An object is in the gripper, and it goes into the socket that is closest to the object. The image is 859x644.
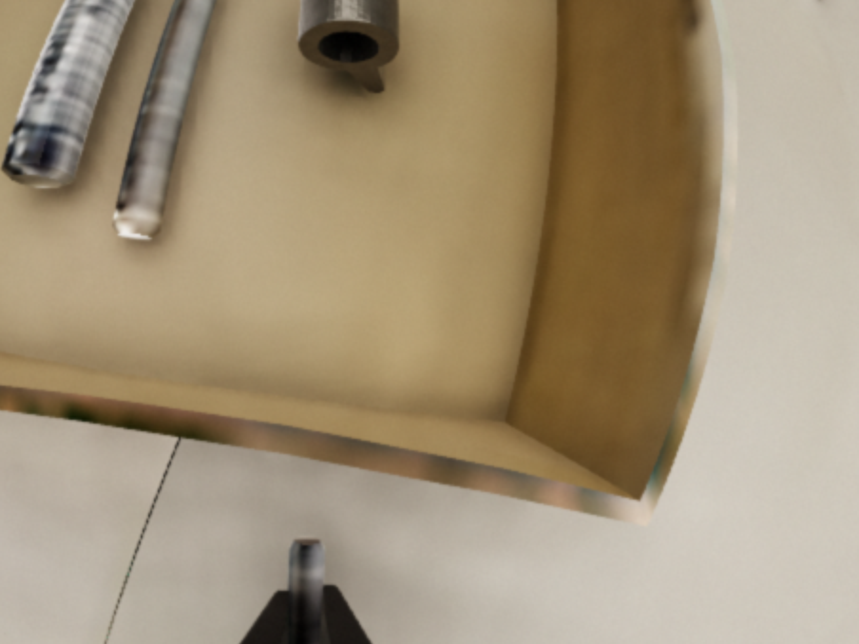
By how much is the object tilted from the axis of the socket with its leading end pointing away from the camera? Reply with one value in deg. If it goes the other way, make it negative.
+4

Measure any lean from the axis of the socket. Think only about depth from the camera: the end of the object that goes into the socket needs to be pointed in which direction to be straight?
Toward the camera
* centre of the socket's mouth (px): (348, 47)
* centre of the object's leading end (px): (307, 540)
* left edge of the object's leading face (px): (289, 539)
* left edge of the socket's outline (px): (317, 46)
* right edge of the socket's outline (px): (379, 49)
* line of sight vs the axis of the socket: 55°

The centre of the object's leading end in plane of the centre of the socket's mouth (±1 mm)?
no
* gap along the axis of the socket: 114.6 mm
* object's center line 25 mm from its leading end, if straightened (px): (304, 631)
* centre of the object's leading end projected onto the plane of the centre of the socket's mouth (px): (327, 46)
